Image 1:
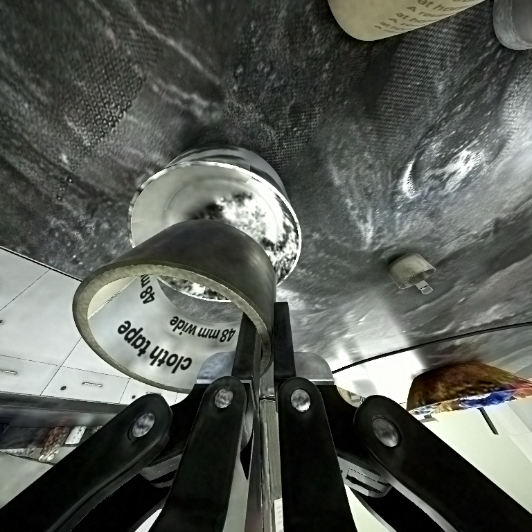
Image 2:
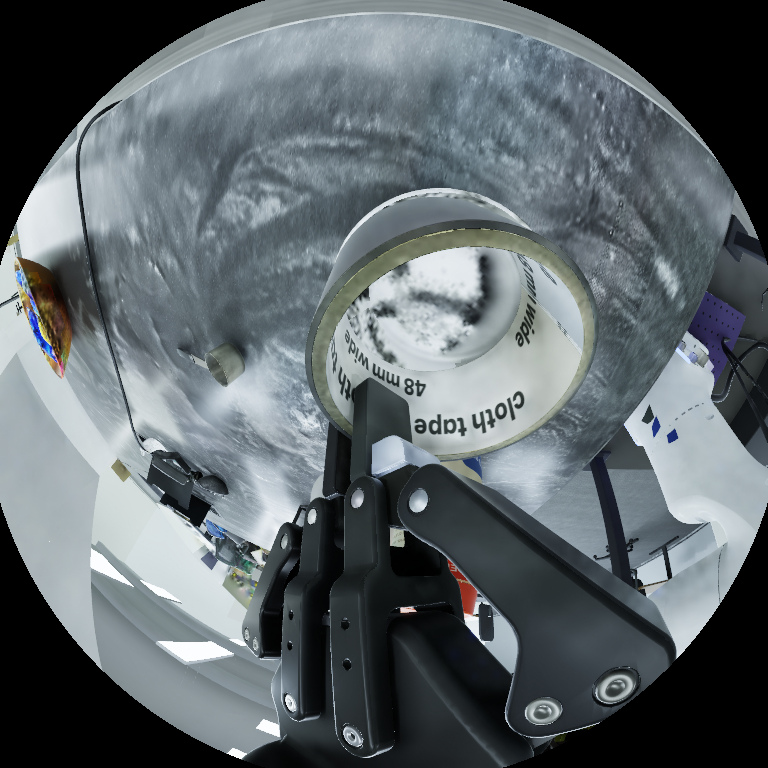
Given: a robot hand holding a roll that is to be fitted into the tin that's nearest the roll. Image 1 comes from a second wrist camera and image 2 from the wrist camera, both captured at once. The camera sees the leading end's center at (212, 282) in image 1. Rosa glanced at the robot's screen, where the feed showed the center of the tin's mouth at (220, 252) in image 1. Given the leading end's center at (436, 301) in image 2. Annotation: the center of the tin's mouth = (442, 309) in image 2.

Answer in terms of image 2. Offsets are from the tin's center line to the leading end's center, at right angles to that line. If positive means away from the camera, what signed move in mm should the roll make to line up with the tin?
+11 mm
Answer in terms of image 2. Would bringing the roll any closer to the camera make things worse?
Yes
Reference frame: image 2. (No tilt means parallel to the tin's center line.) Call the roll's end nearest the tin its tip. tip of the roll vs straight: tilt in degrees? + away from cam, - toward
-4.8°
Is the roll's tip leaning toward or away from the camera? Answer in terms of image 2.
It's leaning toward the camera.
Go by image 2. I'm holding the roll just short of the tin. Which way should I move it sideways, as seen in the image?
Right.
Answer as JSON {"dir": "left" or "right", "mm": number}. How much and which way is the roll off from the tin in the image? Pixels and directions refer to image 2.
{"dir": "left", "mm": 3}
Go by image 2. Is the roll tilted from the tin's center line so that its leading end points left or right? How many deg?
Left, 13.7°
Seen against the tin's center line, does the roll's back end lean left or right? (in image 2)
Right
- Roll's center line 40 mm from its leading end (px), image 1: (187, 329)
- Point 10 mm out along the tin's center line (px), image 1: (219, 261)
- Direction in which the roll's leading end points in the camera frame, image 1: [0.05, -0.49, 0.87]
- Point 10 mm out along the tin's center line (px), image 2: (442, 317)
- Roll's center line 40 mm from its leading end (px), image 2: (458, 361)
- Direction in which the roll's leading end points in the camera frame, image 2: [-0.01, -0.68, 0.73]
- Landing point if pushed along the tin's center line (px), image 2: (438, 287)
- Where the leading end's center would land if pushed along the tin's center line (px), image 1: (216, 263)
